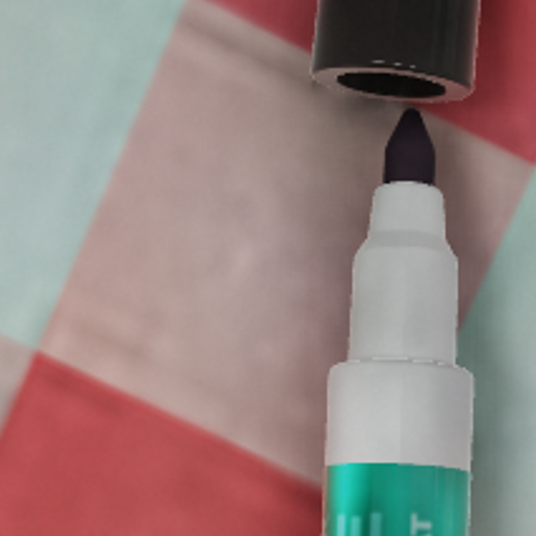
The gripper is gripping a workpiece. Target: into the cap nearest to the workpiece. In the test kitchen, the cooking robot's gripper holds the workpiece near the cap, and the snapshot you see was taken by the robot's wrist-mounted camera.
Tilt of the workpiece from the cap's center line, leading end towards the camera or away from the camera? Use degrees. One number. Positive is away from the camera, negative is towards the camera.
9
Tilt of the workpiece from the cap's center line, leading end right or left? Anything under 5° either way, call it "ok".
ok
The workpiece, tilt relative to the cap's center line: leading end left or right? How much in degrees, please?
left, 3°
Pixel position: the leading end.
(411, 110)
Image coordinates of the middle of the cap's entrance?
(391, 85)
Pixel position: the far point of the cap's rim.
(390, 95)
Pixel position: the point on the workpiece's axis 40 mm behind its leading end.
(396, 508)
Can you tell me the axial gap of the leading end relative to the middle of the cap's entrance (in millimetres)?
2.2 mm
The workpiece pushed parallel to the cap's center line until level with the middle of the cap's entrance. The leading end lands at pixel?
(413, 87)
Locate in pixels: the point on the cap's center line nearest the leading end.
(389, 107)
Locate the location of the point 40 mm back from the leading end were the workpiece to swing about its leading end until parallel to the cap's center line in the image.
(373, 506)
